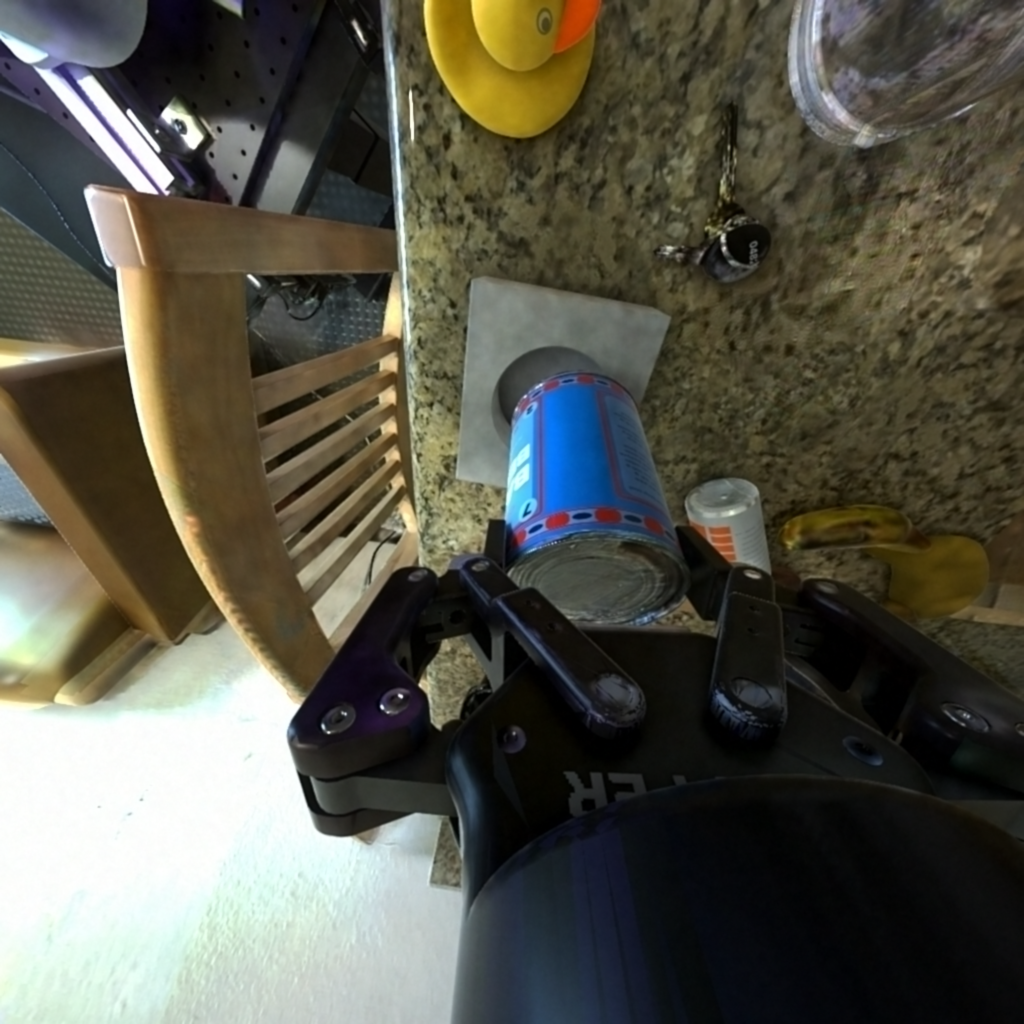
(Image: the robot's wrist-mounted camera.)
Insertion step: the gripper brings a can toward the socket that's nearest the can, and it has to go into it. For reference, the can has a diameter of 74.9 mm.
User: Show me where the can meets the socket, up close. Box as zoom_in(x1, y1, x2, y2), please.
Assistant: zoom_in(370, 280, 760, 670)
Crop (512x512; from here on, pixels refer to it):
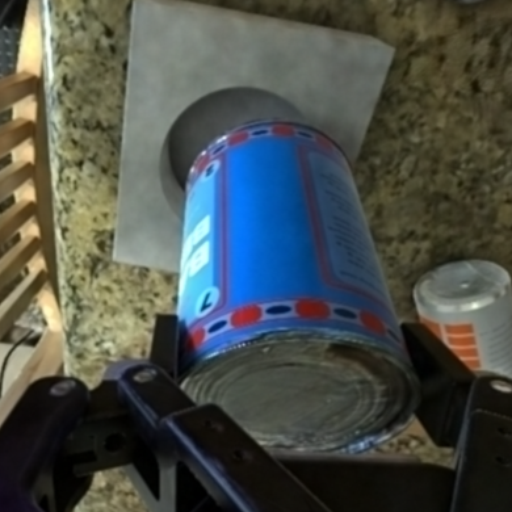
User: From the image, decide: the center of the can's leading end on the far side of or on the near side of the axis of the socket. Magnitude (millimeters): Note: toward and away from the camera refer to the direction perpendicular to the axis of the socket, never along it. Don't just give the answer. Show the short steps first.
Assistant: Leading end at [267, 195], socket at [238, 172]
Gap along the axis ≈ 15.5 mm
Pushed straight in, it lands at [266, 183]
Its miss has a component of 13.2 px to the far side
Scale that way ≈ 2.02 px/mm
Offset = 13.2 / 2.02 = 6.5 mm
Final answer: 6.5 mm to the far side
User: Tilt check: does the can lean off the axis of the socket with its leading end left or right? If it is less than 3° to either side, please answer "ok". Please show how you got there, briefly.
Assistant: Leading end at [267, 195]
50 mm back along its center line: [275, 272]
If it were straight, that would be at [272, 246]
The difference has a component of 2.6 px right
At about 2.67 px/mm, that's 2.6 / 2.67 = 1.0 mm
Its back end leans asin(1.0 / 50) = 1° that way, so its leading end points left
Final answer: ok
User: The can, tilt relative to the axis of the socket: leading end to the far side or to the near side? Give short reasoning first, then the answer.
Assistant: If it were straight, the can would be seen about 22° from end-on
It's seen about 36° from end-on
Its back end leans 36 - 22 = 14° to the far side, so its leading end points to the near side
Final answer: Near side
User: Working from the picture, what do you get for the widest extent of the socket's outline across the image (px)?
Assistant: 162
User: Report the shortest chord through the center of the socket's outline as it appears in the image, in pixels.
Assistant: 156
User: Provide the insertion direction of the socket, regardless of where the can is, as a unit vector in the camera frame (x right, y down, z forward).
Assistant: [0.10, -0.56, 0.82]
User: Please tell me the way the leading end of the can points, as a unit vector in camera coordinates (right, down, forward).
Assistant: [0.05, -0.74, 0.67]
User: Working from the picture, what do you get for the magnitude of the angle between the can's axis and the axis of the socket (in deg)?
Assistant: 14
